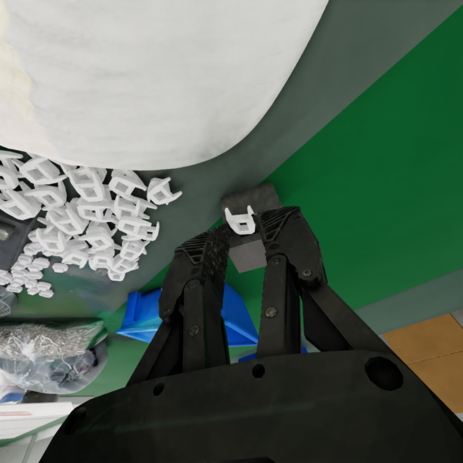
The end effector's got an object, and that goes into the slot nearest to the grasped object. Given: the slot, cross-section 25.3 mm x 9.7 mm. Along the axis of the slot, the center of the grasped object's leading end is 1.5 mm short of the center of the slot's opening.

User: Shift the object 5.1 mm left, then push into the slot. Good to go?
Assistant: No. That move goes the wrong way. Tilt the object's tail end 4° to the far side, pivoting on its leading end. Twist it 17° counterclockwise, as seen from its tail end. Move the object 5.1 mm right. Then guide it straight in.

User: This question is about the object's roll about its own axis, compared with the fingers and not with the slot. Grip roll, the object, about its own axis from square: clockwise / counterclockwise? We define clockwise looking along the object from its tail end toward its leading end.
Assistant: clockwise
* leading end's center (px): x=246, y=231
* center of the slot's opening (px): x=251, y=230
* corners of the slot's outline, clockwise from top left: x=238, y=230, x=264, y=222, x=266, y=230, x=239, y=238
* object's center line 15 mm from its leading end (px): x=241, y=221
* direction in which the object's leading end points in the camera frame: [0.30, 0.59, 0.75]
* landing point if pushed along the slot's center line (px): x=246, y=232
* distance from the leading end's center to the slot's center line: 5.1 mm
